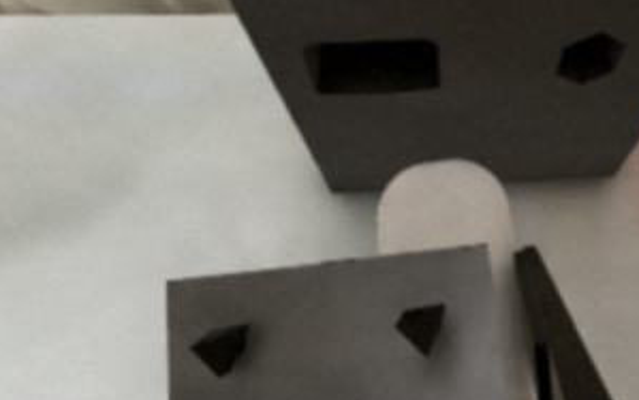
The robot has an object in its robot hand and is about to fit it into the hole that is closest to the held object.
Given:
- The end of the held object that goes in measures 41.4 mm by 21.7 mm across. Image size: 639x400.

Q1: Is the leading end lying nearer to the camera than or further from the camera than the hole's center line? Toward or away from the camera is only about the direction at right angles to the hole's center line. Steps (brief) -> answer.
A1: Leading end at [439, 166], hole at [374, 69]
Gap along the axis ≈ 33.2 mm
Pushed straight in, it lands at [434, 91]
Its miss has a component of 21.4 px further from the camera
Scale that way ≈ 1.9 px/mm
Offset = 21.4 / 1.9 = 11.3 mm
Answer: further
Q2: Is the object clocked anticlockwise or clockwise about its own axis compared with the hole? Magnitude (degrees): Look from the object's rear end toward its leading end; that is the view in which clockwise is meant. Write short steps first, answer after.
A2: Across its leading end, its midline runs from [408, 171] to [471, 162]
Matched to the hole, that would run from [407, 169] to [471, 163]
So it's rolled about 10° anticlockwise
Answer: anticlockwise, 10°
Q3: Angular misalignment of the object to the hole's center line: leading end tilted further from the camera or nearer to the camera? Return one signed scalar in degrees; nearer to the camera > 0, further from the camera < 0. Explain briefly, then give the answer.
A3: If it were straight, the object would be seen about 59° from end-on
It's seen about 75° from end-on
Its rear end leans 75 - 59 = 16° further from the camera, so its leading end points nearer to the camera
Answer: 16
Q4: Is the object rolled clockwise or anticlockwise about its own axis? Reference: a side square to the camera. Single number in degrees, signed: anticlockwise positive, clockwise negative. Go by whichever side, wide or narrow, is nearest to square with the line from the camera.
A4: 8
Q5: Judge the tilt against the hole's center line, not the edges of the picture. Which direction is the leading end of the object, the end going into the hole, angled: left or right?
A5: left
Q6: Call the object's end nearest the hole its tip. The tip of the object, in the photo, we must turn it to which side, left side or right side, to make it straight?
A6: right
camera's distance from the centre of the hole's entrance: 15.2 cm
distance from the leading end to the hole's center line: 24.2 mm
